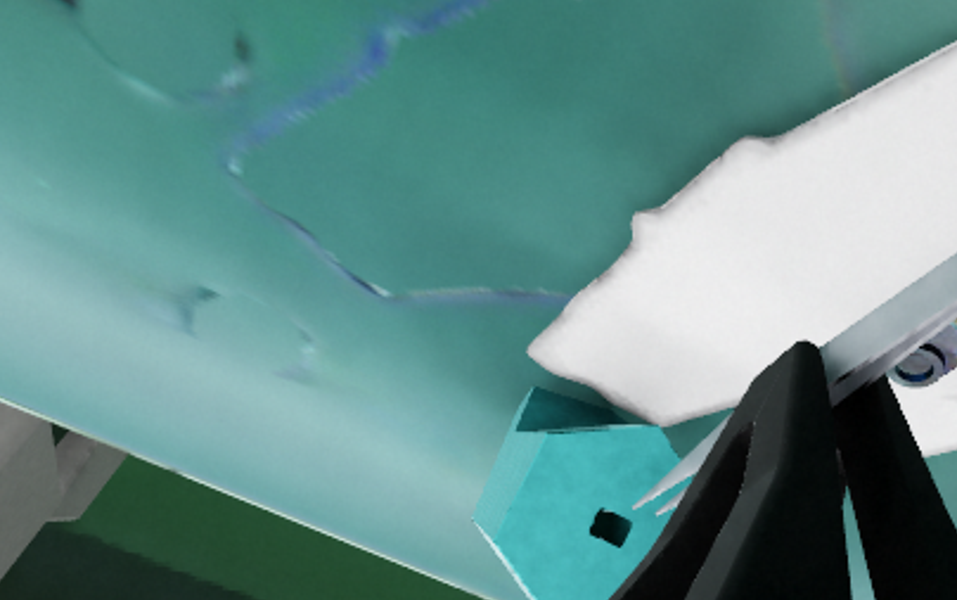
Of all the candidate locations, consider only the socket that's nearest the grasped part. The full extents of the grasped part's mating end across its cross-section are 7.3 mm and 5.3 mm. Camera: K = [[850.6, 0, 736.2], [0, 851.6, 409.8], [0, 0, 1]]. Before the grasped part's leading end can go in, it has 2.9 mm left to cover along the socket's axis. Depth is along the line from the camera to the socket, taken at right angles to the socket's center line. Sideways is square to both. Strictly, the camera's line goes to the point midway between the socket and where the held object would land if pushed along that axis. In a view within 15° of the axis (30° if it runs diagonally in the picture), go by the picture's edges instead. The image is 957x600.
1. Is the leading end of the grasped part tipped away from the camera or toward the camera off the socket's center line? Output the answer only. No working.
toward

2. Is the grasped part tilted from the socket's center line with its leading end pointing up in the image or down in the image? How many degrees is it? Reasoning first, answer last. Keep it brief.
Leading end at (645, 510)
50 mm back along its center line: (784, 409)
If it were straight, that would be at (738, 540)
The difference has a component of 142.9 px up in the image
At about 6.47 px/mm, that's 142.9 / 6.47 = 22.1 mm
Its rear end leans asin(22.1 / 50) = 26° that way, so its leading end points down in the image
=> 26° down

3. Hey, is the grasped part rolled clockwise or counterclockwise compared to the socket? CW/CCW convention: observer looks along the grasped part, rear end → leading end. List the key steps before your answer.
Across its leading end, its midline runs from (631, 507) to (658, 514)
Matched to the socket, that would run from (632, 504) to (658, 517)
So it's rolled about 10° counterclockwise
=> counterclockwise

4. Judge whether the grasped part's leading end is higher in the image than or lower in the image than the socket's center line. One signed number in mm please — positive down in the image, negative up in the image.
-5.6

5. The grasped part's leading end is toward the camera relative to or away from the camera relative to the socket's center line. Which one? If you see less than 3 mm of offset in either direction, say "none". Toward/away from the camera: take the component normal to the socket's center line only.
away

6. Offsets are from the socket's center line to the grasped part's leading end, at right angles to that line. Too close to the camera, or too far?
Too far.
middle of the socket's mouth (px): (610, 527)
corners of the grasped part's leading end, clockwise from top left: (631, 505), (658, 512), (658, 516), (631, 509)
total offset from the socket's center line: 7.2 mm
